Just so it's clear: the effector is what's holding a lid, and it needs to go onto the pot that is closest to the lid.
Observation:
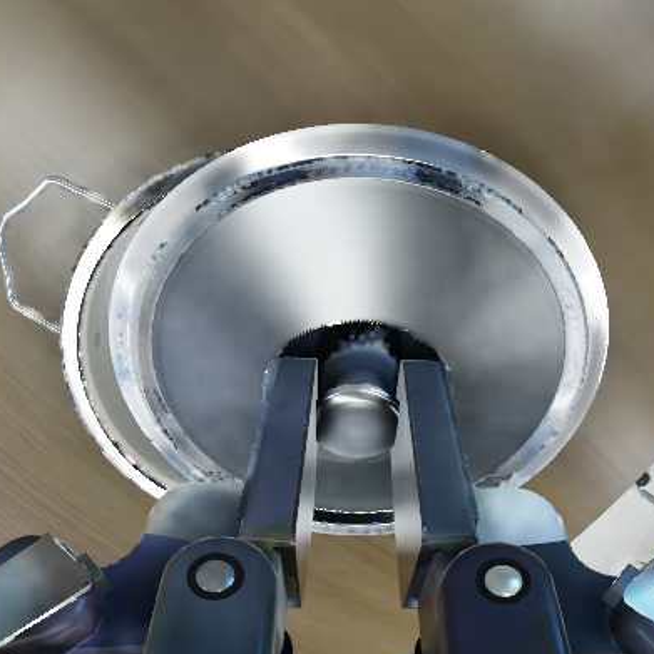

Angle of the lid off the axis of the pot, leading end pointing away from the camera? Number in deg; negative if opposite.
-9

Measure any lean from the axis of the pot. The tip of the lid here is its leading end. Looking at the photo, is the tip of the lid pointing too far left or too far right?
It's pointing too far right.

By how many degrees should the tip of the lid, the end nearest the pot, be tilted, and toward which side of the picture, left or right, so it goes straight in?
11° to the left

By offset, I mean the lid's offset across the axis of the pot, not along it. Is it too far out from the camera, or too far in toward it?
Too far in toward the camera, 3.9 mm.

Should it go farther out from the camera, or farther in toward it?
Farther out from the camera, 3.9 mm.

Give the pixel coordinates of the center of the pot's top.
(271, 376)

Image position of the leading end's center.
(357, 385)

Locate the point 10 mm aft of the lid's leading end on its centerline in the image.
(357, 421)

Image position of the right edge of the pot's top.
(485, 339)

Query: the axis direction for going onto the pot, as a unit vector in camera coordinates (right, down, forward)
[-0.16, -0.21, 0.96]

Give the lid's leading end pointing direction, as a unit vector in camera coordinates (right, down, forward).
[0.01, -0.38, 0.93]

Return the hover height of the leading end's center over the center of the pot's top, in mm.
16.3 mm

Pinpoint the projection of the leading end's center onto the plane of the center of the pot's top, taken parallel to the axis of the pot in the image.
(345, 349)

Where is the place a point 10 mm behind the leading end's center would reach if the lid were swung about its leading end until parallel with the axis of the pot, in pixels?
(367, 413)

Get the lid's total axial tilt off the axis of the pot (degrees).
14°
